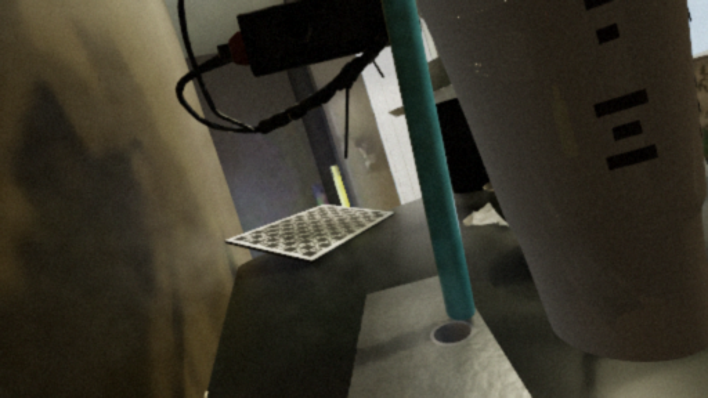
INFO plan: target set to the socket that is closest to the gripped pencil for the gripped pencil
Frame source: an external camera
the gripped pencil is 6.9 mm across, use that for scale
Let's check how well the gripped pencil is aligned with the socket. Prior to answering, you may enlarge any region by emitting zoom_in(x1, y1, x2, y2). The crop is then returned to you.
zoom_in(380, 190, 540, 350)
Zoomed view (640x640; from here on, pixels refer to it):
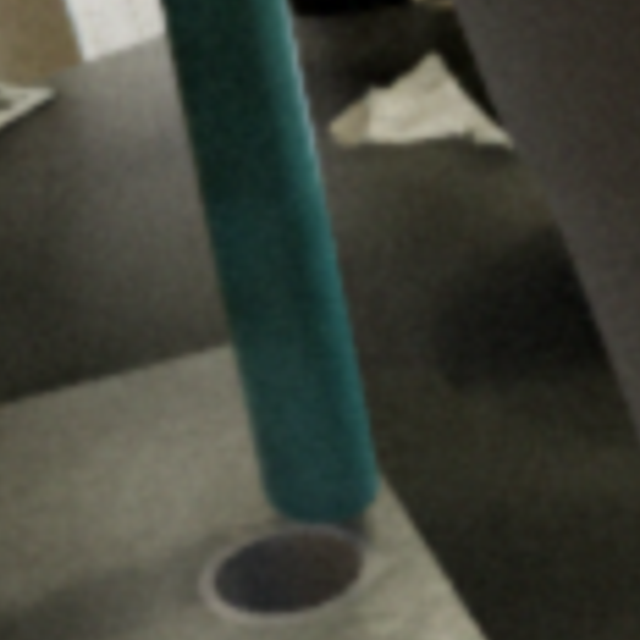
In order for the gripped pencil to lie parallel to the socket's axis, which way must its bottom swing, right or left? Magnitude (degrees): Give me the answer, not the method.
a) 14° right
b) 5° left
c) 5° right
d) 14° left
c
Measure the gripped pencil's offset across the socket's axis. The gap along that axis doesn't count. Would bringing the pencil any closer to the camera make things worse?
No
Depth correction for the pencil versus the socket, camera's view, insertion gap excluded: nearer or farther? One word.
nearer
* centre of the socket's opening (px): (286, 571)
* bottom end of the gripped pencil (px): (322, 501)
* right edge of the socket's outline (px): (361, 556)
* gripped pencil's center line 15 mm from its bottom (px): (276, 271)
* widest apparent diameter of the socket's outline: 151 px
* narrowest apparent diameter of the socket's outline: 79 px
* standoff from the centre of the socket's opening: 1.3 mm
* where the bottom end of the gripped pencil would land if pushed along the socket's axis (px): (328, 521)
